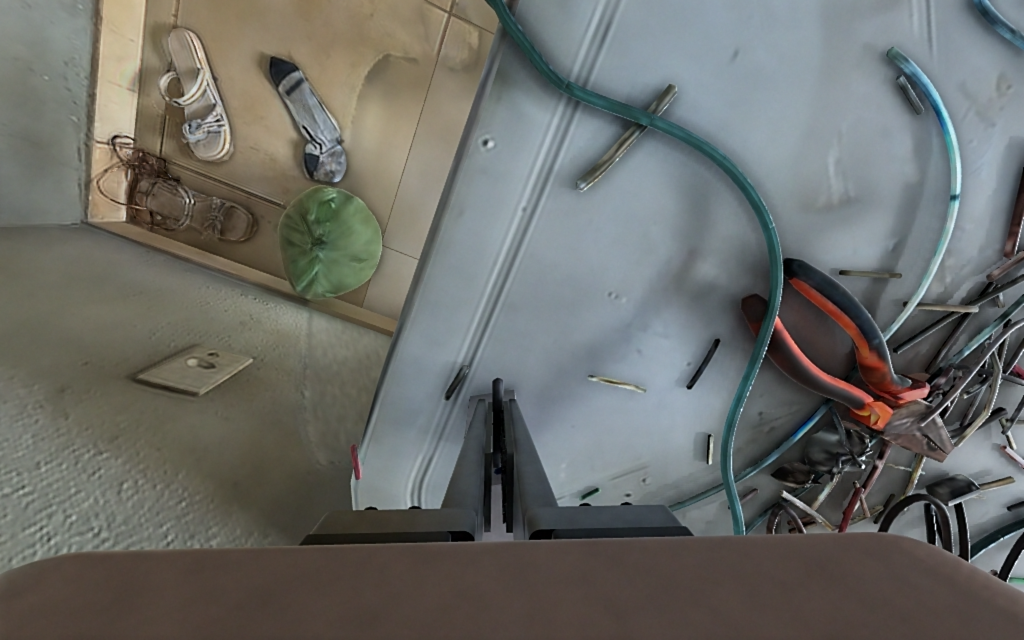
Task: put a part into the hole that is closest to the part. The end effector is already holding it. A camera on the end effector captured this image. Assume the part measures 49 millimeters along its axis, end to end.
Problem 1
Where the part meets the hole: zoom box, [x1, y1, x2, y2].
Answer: [460, 380, 560, 480]
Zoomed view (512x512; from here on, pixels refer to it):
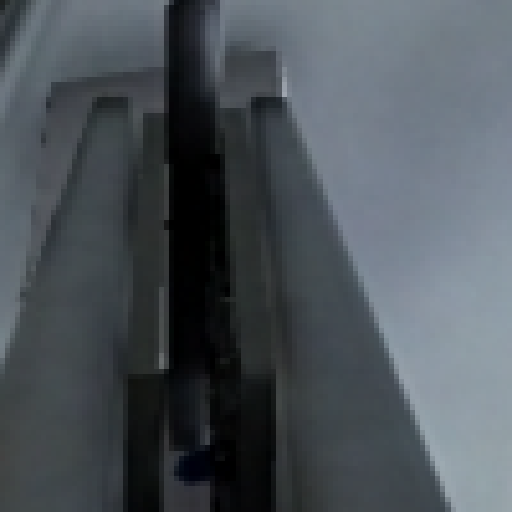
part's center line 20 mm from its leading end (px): (189, 275)
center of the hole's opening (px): (213, 460)
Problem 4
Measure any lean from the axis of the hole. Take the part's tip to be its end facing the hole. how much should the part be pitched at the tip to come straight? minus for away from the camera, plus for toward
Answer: +9°
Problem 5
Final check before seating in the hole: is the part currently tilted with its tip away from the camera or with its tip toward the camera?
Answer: It is tilted with its tip 9° away from the camera.
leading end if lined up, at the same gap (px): (211, 449)
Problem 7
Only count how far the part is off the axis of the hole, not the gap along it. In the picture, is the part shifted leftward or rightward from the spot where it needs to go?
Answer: It's shifted leftward.
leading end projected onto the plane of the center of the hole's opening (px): (189, 462)
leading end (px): (187, 451)
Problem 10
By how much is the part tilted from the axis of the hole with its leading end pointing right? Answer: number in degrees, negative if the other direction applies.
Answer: -8
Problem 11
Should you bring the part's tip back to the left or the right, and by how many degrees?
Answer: The right, 8°
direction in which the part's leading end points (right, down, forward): [-0.03, 0.92, 0.40]
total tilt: 12°
